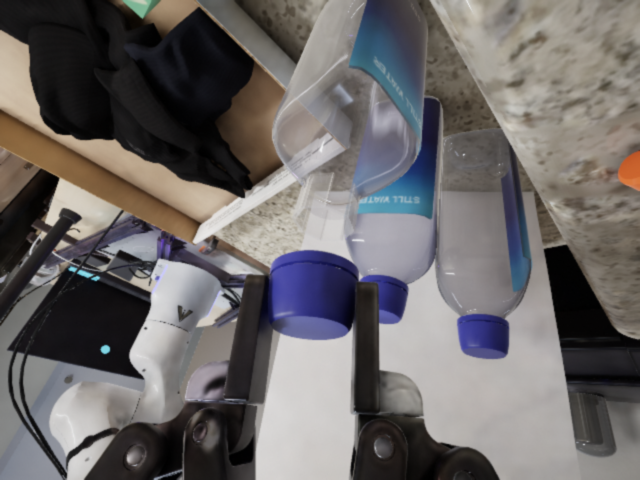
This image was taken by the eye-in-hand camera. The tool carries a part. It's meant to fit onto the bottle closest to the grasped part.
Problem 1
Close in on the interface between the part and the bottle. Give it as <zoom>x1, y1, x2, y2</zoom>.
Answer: <zoom>220, 130, 420, 330</zoom>
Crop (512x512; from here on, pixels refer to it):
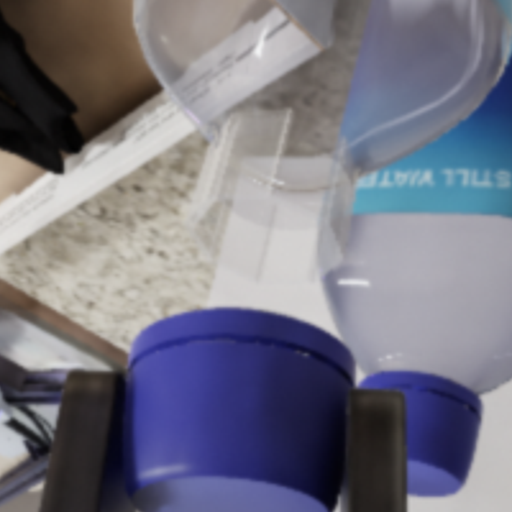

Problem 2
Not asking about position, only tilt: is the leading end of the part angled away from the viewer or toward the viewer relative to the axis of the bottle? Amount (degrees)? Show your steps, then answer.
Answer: If it were straight, the part would be seen about 64° from end-on
It's seen about 63° from end-on
Its back end leans 64 - 63 = 1° toward the viewer, so its leading end points away from the viewer
=> 1° away

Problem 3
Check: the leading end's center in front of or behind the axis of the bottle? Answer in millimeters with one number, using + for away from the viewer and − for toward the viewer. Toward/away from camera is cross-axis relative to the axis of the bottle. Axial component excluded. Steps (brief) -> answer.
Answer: Leading end at (243, 359), bottle at (264, 242)
Gap along the axis ≈ 23.6 mm
Pushed straight on, it lands at (275, 226)
Its miss has a component of 18.6 px toward the viewer
Scale that way ≈ 3.57 px/mm
Offset = 18.6 / 3.57 = 5.2 mm
=> -5.2

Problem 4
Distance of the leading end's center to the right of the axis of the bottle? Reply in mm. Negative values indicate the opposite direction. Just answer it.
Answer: +1.1
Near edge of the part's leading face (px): (256, 303)
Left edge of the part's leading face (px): (130, 345)
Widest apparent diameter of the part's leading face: 226 px
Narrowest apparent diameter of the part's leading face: 102 px
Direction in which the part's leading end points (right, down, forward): [0.07, -0.84, 0.53]
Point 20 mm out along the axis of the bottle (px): (237, 351)
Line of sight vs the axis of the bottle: 56°
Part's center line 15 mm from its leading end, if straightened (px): (219, 459)
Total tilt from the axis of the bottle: 8°
